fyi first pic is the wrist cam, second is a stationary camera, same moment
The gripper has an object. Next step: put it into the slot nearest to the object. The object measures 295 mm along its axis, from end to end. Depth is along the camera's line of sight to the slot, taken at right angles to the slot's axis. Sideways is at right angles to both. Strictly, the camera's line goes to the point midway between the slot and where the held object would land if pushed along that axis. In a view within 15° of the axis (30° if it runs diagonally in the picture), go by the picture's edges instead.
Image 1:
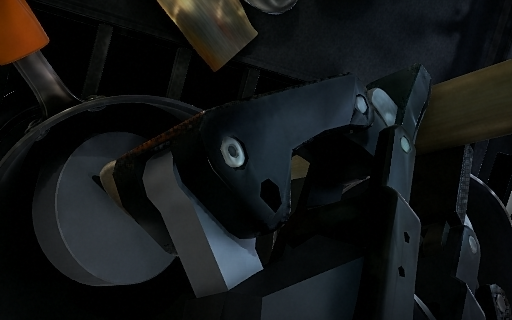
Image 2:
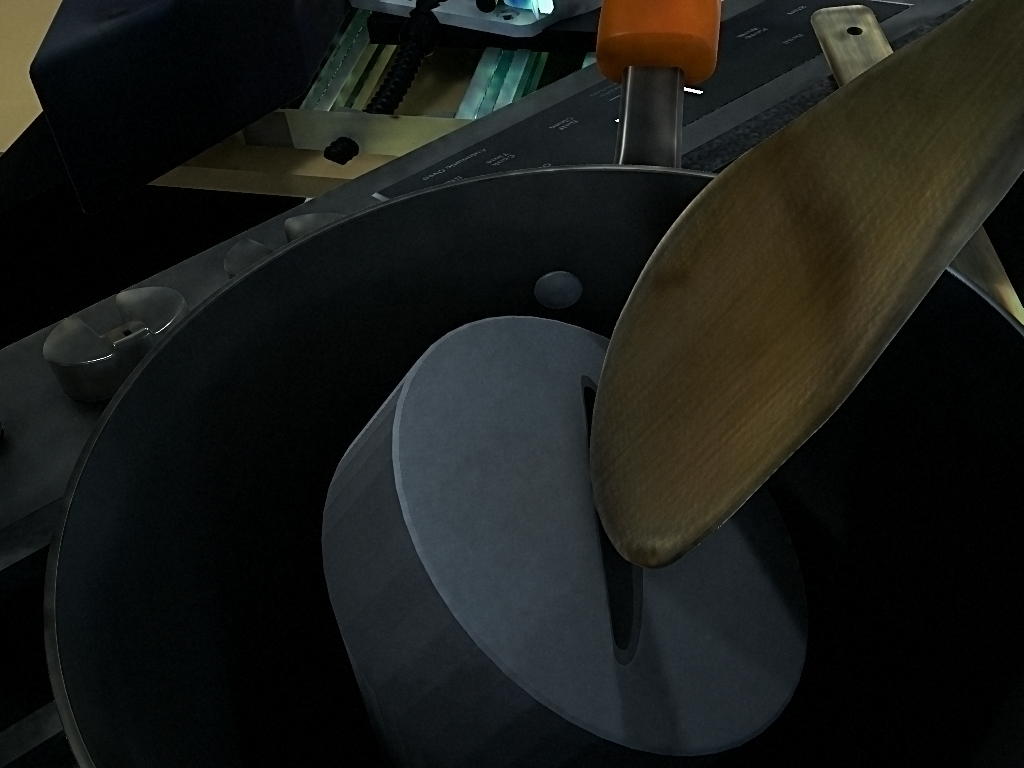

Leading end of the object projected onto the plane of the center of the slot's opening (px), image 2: (600, 492)
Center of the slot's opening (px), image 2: (616, 510)

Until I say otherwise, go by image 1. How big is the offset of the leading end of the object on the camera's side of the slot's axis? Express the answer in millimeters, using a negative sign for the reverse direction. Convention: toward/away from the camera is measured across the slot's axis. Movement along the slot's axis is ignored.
+5

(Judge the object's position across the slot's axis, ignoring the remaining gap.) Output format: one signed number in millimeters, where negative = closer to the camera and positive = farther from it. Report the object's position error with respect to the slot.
-5
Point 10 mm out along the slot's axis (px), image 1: (138, 203)

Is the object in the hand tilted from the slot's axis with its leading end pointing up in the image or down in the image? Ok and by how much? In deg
0.7° down
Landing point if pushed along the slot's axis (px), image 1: (122, 206)
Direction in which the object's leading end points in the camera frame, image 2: [-0.48, 0.62, 0.62]
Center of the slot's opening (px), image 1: (129, 205)
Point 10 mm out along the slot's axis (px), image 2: (648, 483)
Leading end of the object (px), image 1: (123, 206)
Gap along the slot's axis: 1 mm
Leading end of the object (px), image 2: (601, 490)
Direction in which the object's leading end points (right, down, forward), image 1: [-0.67, 0.20, 0.71]
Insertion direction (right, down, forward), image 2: [-0.52, 0.58, 0.63]
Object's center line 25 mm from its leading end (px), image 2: (677, 409)

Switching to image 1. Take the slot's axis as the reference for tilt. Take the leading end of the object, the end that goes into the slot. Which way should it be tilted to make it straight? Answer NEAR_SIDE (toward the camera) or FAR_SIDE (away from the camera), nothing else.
NEAR_SIDE

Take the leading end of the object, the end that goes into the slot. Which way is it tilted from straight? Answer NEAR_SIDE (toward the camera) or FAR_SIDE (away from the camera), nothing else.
FAR_SIDE
